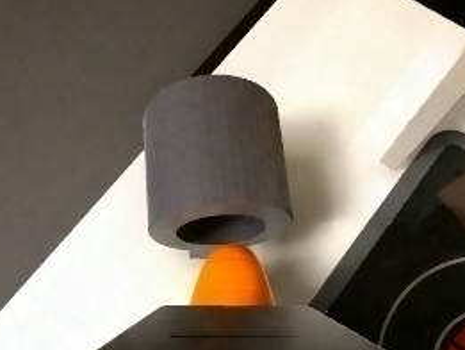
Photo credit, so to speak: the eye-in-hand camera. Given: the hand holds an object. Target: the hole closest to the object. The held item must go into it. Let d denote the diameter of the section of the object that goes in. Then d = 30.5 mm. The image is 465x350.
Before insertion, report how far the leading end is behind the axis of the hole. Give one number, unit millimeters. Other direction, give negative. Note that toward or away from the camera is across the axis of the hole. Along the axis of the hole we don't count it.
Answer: 1.9
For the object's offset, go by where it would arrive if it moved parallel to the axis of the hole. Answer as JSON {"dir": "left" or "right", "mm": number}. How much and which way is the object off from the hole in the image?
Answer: {"dir": "right", "mm": 3.6}
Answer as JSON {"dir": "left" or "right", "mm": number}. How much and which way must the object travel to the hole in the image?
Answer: {"dir": "left", "mm": 3.6}
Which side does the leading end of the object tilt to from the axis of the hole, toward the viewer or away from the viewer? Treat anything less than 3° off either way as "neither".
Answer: neither
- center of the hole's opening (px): (221, 231)
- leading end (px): (232, 245)
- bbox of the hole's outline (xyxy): [176, 214, 266, 244]
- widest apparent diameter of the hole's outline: 91 px
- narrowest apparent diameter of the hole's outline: 29 px
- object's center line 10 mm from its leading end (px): (232, 272)
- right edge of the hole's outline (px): (266, 227)
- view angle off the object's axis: 74°
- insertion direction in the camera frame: [-0.09, -0.97, 0.22]
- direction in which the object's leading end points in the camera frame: [0.01, -0.98, 0.22]
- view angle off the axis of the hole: 72°
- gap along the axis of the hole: 4.9 mm
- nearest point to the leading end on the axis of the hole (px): (222, 244)
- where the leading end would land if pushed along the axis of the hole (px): (231, 232)
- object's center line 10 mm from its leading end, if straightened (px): (235, 271)
